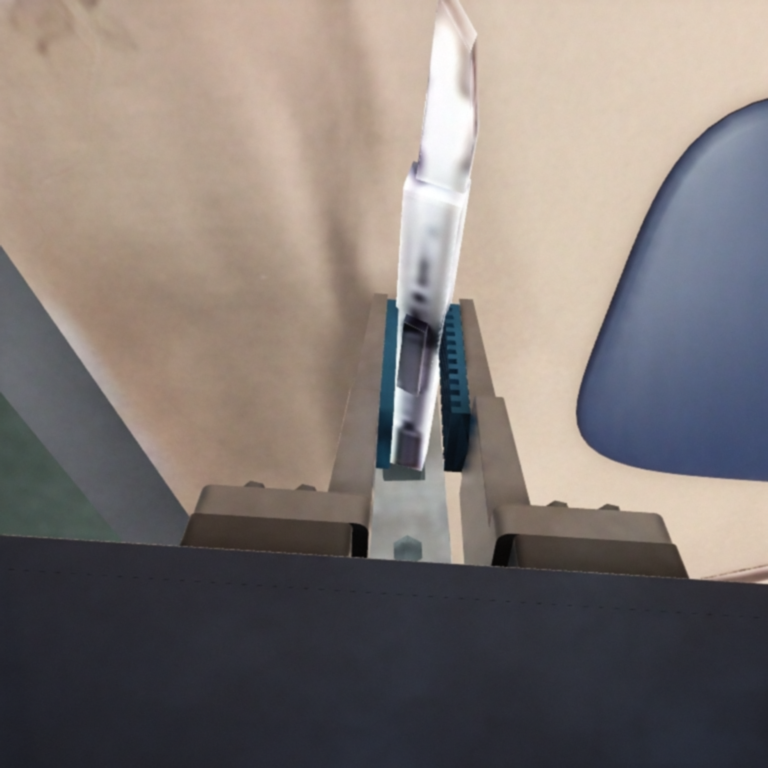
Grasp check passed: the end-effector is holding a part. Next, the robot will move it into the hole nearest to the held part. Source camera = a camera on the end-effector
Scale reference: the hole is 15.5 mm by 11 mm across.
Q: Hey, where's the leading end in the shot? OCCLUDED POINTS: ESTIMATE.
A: [406, 457]

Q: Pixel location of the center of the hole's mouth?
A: [403, 466]

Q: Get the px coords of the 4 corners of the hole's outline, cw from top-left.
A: [382, 454], [423, 453], [425, 480], [382, 481]

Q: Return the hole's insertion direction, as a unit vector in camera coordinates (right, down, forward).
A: [-0.02, 0.56, 0.83]

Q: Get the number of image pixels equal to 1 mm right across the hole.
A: 2.7

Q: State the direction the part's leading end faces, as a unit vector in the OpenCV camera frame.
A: [-0.03, 0.55, 0.83]

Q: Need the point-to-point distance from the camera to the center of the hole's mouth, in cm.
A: 25.5 cm

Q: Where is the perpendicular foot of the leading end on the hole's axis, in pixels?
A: [404, 458]

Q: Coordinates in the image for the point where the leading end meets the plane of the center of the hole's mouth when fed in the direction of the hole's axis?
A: [405, 466]

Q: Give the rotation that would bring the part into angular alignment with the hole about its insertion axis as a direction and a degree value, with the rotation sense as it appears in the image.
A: anticlockwise 17 deg

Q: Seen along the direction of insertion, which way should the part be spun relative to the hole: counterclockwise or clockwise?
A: It should be spun counterclockwise.

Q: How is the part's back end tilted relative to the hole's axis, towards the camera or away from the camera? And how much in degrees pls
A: 1° towards

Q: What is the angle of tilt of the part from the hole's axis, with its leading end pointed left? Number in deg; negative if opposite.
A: 1

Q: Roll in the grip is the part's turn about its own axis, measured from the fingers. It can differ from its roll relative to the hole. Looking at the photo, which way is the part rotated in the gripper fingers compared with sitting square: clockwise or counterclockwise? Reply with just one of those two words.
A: clockwise

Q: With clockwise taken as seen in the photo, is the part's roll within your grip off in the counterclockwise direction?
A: No
